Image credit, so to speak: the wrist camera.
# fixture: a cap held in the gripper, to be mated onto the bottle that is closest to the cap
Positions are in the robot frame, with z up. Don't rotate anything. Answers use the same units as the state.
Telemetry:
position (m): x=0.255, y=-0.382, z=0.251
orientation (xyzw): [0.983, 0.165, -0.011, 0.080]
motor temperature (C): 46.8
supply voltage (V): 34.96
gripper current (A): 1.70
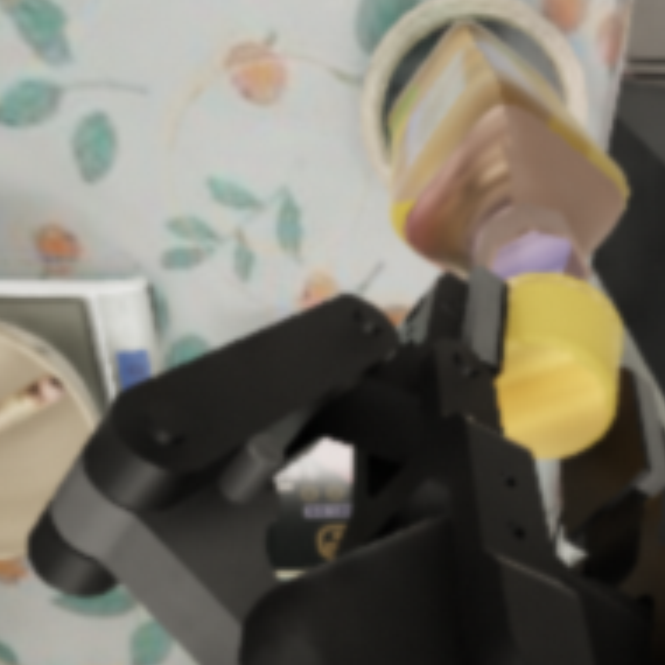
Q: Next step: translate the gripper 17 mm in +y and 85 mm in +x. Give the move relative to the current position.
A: x=0.085, y=0.017, z=0.000
